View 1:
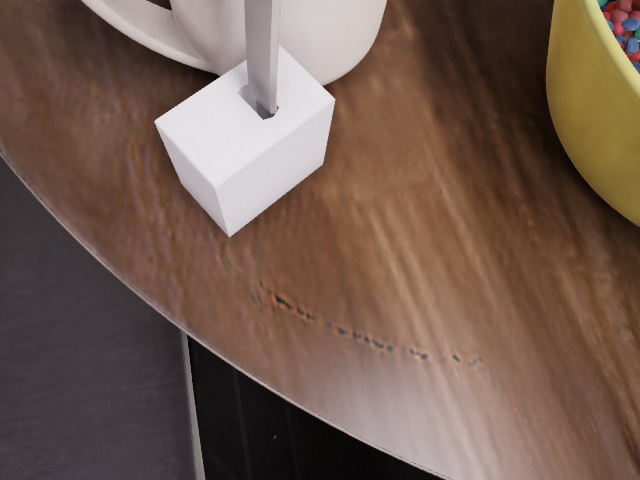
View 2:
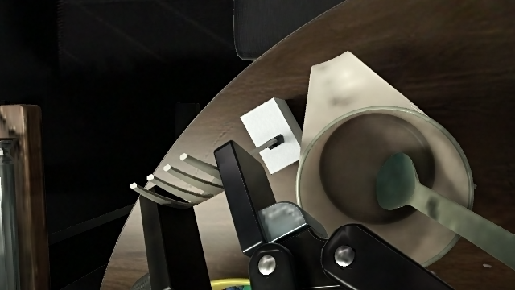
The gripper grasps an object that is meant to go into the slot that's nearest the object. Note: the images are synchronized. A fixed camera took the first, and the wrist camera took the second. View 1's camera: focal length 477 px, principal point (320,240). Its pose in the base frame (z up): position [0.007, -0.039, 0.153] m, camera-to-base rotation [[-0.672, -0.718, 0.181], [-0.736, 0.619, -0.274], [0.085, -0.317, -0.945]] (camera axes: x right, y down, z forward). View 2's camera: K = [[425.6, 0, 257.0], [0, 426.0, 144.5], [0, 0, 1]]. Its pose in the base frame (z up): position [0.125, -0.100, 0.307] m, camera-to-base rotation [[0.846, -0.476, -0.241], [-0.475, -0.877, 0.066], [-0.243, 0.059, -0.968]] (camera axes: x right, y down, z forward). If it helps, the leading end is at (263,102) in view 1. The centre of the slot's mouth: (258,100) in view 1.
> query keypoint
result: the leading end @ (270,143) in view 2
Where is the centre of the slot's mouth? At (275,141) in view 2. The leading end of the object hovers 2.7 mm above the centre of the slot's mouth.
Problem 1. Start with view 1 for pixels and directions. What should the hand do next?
Swing the object's rear end 3 deg left and 3 deg closer to the camera, pivoting on its leading end. Shift the object 1 mm left and 2 mm farther from the camera. Then guide it straight in.
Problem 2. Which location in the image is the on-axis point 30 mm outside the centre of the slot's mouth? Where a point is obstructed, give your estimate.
(253,18)
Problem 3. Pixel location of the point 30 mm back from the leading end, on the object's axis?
(265,13)
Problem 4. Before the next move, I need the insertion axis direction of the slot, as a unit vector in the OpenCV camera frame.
[-0.08, 0.32, 0.94]
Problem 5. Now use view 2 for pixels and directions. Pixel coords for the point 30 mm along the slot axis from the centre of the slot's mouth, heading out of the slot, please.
(264,144)
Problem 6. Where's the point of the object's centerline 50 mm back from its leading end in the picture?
(254,153)
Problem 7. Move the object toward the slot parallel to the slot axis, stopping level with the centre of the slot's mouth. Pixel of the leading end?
(271,143)
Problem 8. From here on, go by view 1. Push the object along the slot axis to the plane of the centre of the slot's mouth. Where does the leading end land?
(263,108)
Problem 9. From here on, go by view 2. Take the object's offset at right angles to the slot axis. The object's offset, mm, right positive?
-3 mm
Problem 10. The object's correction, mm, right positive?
3 mm
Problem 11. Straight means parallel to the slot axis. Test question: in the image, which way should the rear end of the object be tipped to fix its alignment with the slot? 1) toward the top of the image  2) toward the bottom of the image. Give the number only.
1
